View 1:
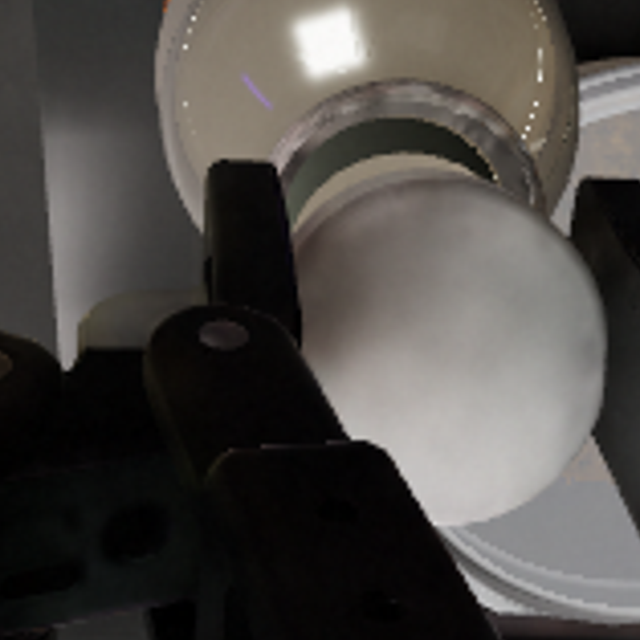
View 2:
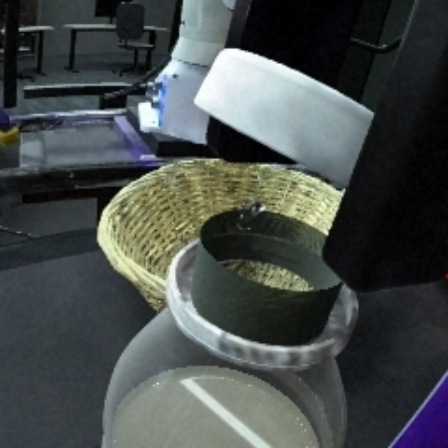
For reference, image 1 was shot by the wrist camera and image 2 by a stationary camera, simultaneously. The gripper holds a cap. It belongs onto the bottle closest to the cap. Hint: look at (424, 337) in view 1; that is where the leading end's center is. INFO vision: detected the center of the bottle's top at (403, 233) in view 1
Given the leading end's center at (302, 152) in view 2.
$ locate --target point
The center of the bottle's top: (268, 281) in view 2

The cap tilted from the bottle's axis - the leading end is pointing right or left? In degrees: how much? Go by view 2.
12 degrees left
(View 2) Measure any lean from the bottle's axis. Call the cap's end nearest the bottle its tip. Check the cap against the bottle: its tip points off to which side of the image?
Left
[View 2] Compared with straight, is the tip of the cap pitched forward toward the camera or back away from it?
The tip is pitched forward toward the camera.
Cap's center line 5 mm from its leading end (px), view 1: (431, 347)
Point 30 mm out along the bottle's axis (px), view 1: (432, 357)
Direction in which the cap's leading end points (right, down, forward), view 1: [0.03, -0.10, 0.99]
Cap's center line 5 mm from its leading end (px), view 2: (317, 123)
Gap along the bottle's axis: 24.3 mm
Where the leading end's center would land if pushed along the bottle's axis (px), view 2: (264, 281)
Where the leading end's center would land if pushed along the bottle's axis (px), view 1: (401, 239)
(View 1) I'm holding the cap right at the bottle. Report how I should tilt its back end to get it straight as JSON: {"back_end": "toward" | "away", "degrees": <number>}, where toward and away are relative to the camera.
{"back_end": "away", "degrees": 15}
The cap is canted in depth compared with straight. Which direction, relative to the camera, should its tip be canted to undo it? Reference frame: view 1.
Toward the camera
